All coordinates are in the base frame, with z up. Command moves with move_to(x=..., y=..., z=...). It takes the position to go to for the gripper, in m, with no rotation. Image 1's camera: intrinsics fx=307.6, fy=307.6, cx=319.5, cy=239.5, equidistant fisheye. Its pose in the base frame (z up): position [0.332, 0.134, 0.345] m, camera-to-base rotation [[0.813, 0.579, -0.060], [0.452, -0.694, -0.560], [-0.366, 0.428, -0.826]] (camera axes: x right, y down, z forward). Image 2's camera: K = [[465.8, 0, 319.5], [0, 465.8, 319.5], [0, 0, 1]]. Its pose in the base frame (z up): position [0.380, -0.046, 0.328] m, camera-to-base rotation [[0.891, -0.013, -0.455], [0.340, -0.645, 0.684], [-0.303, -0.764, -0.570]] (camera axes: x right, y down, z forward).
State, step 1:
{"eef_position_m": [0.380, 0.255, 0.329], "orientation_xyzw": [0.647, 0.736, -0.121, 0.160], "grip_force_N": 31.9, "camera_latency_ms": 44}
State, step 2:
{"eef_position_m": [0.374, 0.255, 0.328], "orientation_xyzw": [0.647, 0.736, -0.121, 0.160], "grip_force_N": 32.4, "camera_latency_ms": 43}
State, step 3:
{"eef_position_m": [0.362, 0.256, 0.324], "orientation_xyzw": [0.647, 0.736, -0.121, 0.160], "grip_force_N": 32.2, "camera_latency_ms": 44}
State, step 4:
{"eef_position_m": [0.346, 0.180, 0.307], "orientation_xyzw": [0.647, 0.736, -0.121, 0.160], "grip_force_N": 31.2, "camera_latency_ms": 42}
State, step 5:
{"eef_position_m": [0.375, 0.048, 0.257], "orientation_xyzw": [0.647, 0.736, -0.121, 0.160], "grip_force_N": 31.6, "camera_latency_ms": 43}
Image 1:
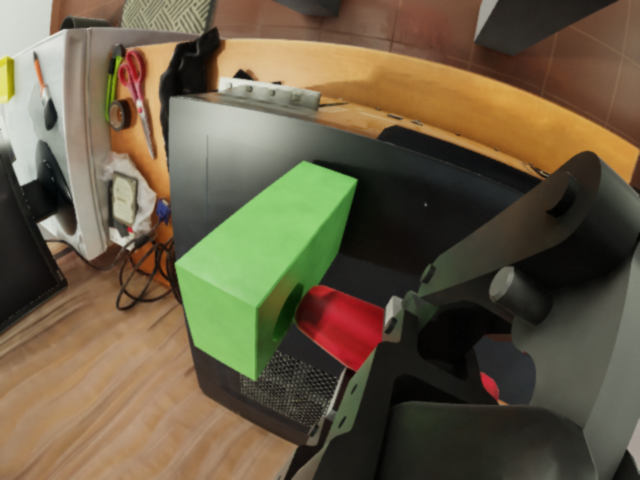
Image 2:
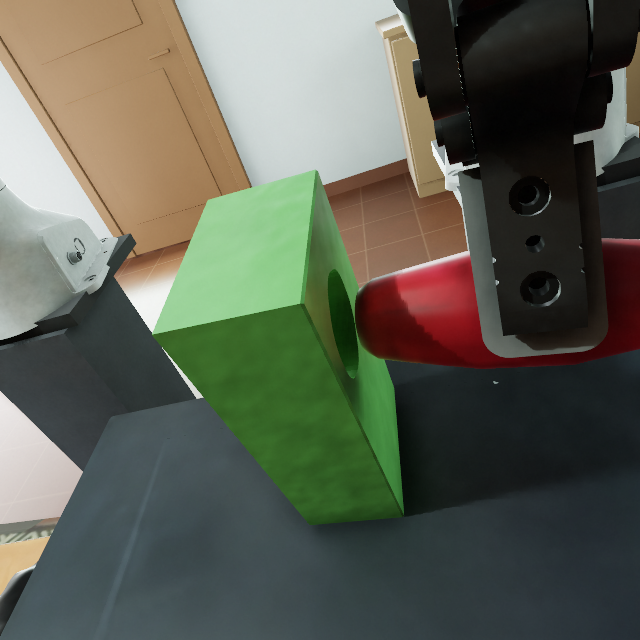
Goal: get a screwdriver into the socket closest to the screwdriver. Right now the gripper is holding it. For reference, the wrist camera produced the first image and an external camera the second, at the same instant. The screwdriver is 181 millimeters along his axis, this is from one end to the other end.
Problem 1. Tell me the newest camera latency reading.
43 ms
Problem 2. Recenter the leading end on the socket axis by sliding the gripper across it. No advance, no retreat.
move_to(x=0.376, y=0.043, z=0.261)
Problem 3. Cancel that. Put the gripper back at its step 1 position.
move_to(x=0.380, y=0.255, z=0.329)
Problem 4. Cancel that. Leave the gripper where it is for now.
move_to(x=0.375, y=0.048, z=0.257)
